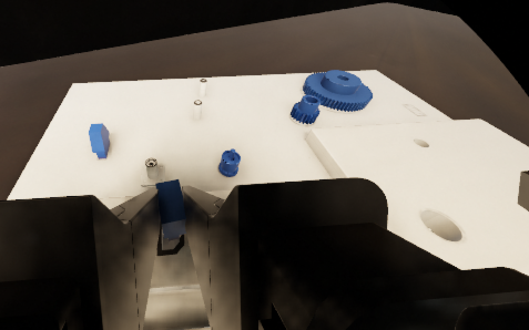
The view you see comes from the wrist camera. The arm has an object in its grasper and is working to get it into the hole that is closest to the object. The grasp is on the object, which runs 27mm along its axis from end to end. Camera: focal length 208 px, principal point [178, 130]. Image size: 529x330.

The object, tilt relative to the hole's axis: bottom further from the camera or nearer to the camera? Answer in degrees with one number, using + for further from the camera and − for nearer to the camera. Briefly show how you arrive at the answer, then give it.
If it were straight, the object would be seen about 22° from end-on
It's seen about 23° from end-on
Its back end leans 23 - 22 = 1° further from the camera, so its bottom points nearer to the camera
Answer: -1
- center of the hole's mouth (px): [170, 231]
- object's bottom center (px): [173, 224]
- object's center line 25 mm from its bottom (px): [170, 201]
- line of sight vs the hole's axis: 20°
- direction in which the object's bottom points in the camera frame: [0.02, 0.73, 0.68]
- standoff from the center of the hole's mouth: 6.4 mm
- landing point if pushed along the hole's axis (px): [173, 228]
